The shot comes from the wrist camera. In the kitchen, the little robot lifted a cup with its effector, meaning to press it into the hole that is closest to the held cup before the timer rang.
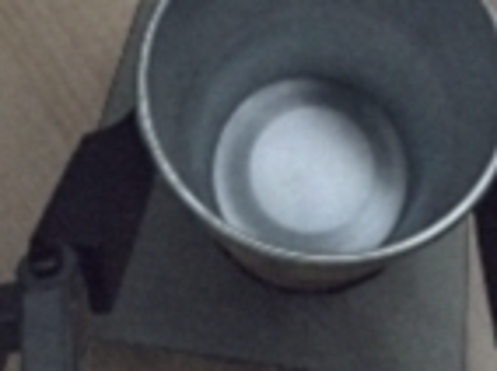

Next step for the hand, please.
It's lined up and straight, so guide it straight in.
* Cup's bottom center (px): [311, 169]
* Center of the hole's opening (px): [312, 169]
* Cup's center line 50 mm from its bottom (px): [320, 115]
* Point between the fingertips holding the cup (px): [322, 77]
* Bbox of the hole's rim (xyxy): [197, 65, 425, 295]
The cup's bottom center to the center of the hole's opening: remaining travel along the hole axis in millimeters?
Hard to tell from this far: probably 0 to 22 mm. A closer look would settle it.
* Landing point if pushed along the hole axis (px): [311, 171]
